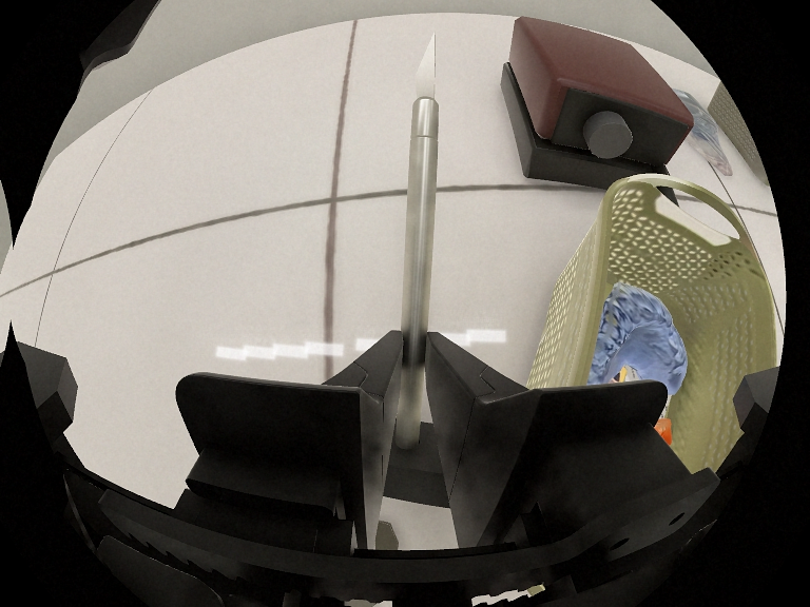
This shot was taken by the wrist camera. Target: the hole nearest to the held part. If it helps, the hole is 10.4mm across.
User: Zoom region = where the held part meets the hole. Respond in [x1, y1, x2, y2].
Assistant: [360, 380, 480, 500]
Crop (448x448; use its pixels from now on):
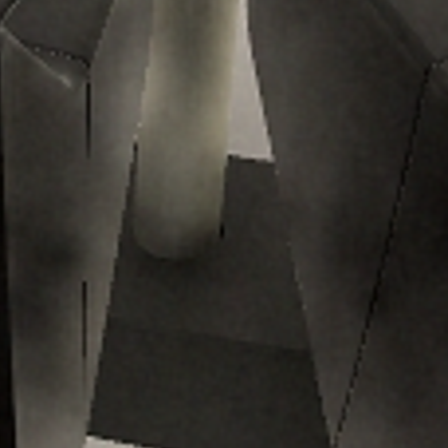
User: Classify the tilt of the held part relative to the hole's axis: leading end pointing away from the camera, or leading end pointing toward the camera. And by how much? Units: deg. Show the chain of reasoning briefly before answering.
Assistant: Leading end at [176, 239]
20 mm back along its center line: [186, 85]
If it were straight, that would be at [186, 83]
The difference has a component of 2.0 px toward the camera
At about 4.73 px/mm, that's 2.0 / 4.73 = 0.4 mm
Its rear end leans asin(0.4 / 20) = 1° that way, so its leading end points away from the camera
Final answer: away, 1 deg
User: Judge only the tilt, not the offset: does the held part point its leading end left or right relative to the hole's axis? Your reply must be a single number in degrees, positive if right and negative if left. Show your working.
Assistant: Leading end at [176, 239]
20 mm back along its center line: [186, 85]
If it were straight, that would be at [186, 83]
The difference has a component of 0.3 px left
At about 9.81 px/mm, that's 0.3 / 9.81 = 0.0 mm
Its rear end leans asin(0.0 / 20) = 0° that way
Final answer: 0
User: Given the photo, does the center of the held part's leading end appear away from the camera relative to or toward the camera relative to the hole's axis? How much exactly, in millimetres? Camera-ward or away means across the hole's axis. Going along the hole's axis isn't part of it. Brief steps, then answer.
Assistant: Leading end at [176, 239], hole at [176, 227]
Gap along the axis ≈ 0.4 mm
Pushed straight in, it lands at [175, 242]
Its miss has a component of 14.6 px toward the camera
Scale that way ≈ 5.24 px/mm
Offset = 14.6 / 5.24 = 2.8 mm
Final answer: toward, 2.8 mm
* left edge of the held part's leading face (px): [133, 236]
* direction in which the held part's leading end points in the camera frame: [-0.05, 0.98, 0.21]
